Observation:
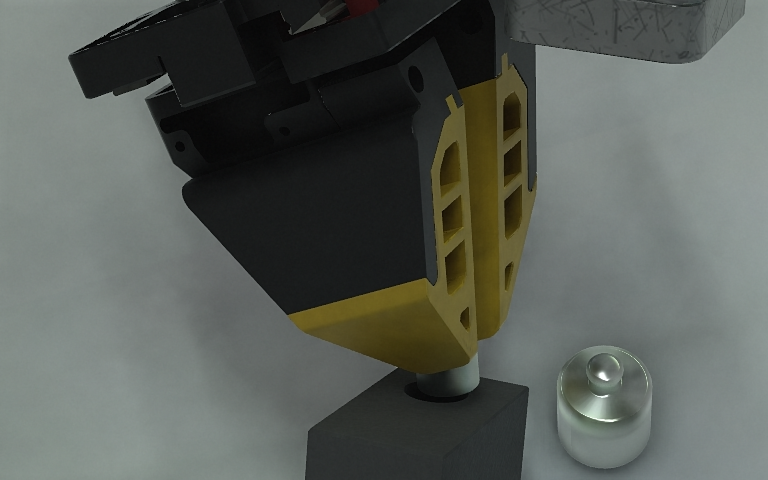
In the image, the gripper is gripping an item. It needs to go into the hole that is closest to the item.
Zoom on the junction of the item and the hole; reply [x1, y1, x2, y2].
[370, 310, 530, 470]
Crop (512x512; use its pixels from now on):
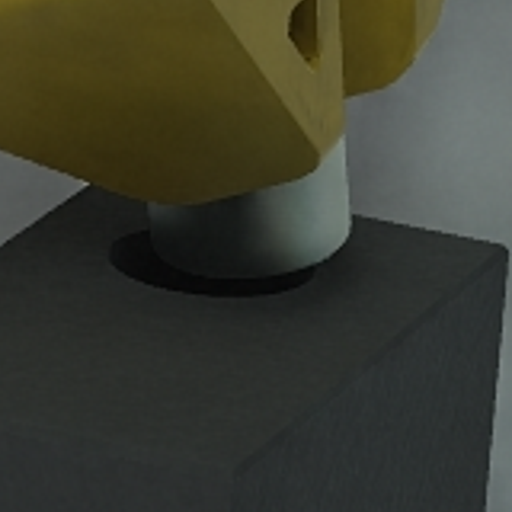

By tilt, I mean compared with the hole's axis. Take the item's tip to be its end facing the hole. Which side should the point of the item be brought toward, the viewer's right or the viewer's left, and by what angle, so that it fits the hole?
The viewer's left, 9°

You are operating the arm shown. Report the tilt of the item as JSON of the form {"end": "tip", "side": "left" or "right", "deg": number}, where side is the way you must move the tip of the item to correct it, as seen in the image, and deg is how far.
{"end": "tip", "side": "left", "deg": 9}

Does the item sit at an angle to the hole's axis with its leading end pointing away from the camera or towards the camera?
away

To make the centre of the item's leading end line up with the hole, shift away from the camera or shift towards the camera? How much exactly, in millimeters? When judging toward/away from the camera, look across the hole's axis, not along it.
away, 0.7 mm

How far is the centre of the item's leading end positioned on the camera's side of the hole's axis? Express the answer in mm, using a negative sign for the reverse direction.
+0.7

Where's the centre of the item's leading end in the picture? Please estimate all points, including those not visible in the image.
(251, 241)

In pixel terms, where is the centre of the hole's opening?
(211, 261)

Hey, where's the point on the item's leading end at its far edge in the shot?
(253, 200)

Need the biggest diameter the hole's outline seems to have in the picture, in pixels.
208 px

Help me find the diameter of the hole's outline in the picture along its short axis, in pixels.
68 px

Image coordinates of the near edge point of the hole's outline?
(208, 296)

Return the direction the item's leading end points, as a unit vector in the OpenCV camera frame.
[0.09, 0.94, 0.34]

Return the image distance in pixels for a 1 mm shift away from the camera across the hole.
4.6

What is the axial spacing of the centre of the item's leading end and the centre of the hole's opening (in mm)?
2.0 mm

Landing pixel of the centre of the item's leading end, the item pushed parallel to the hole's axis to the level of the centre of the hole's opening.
(249, 267)

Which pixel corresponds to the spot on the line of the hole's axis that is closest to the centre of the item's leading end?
(213, 234)
